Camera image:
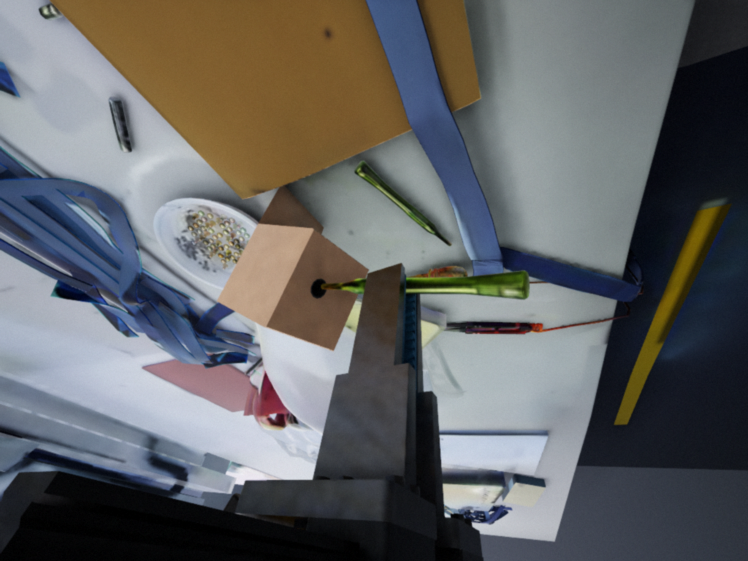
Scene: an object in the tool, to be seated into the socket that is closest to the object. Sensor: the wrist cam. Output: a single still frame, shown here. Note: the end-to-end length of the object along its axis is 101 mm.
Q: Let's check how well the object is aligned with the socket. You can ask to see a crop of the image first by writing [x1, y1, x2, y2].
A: [260, 240, 360, 340]
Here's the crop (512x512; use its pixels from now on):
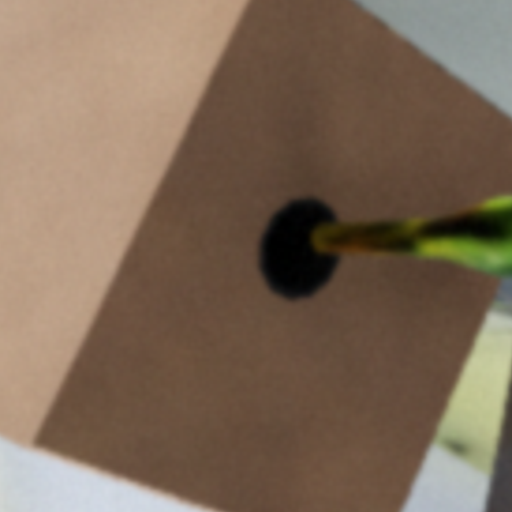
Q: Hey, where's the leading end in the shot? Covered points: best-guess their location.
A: [322, 238]
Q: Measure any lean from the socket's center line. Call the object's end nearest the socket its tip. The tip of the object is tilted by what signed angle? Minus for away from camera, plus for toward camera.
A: +4°
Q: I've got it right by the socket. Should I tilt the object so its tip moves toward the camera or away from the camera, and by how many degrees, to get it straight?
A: Tip away from the camera, 4°
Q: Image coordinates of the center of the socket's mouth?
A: [301, 248]
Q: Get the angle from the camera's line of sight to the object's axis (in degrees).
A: 45
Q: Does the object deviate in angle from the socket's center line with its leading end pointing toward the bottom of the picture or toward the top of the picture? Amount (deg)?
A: 12° down
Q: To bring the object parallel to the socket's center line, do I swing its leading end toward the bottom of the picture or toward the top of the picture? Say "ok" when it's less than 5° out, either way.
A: Up
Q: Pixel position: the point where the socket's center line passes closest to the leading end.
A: [317, 253]
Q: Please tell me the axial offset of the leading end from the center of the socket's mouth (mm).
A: 2.7
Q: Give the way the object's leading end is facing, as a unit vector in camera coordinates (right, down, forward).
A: [-0.81, 0.02, 0.58]
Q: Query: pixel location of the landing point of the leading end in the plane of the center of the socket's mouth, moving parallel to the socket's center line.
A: [306, 233]
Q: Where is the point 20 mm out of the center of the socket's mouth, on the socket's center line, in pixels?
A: [424, 285]
